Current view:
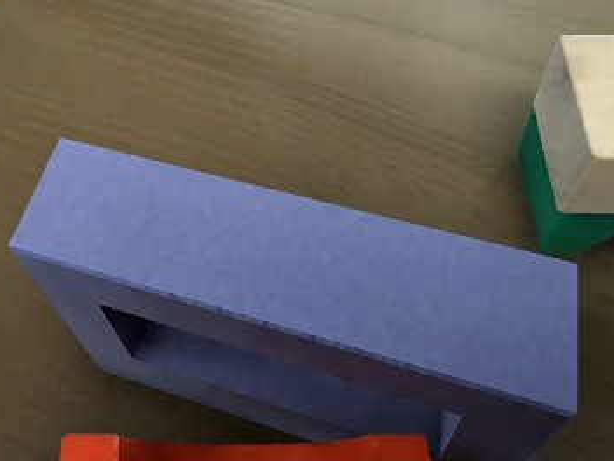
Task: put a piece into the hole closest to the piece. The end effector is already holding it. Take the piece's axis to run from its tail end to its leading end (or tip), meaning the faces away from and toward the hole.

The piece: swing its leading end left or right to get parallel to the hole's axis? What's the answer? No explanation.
Right
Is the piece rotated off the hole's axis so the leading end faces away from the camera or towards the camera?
Towards
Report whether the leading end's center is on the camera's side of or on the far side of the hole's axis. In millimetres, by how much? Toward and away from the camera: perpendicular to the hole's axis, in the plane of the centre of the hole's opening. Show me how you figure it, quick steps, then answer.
Leading end at x=241, y=441, hole at x=272, y=382
Gap along the axis ≈ 11.2 mm
Pushed straight in, it lands at x=258, y=374
Its miss has a component of 2.7 px towards the camera
Scale that way ≈ 1.3 px/mm
Offset = 2.7 / 1.3 = 2.1 mm
Answer: 2.1 mm to the camera's side
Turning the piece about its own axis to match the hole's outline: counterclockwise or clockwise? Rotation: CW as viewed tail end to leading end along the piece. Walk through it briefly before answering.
Across its leading end, its midline runs from x=75, y=440 to x=409, y=442
Matched to the hole, that would run from x=79, y=442 to x=412, y=440
So it's rolled about 6° clockwise
Answer: Counterclockwise
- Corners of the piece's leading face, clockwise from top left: x=62, y=431, x=426, y=433, x=395, y=449, x=86, y=448
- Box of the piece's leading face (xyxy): [62, 431, 426, 449]
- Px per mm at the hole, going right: 5.5
